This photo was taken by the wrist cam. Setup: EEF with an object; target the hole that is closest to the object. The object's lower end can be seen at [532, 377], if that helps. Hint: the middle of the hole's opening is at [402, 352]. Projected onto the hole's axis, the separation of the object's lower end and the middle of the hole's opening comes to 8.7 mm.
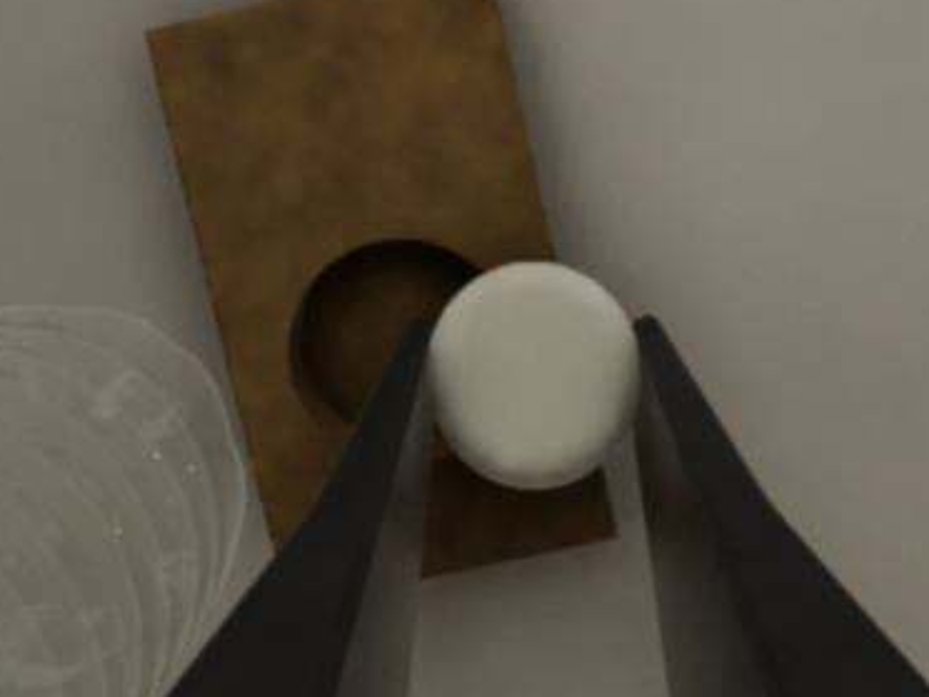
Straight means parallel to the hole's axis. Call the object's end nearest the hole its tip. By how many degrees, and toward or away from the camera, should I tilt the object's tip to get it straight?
27 degrees, toward the camera.
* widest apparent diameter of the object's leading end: 214 px
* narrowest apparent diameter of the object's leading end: 205 px
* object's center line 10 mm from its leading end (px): [533, 368]
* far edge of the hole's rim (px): [385, 462]
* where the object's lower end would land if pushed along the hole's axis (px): [531, 355]
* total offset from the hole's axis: 19 mm
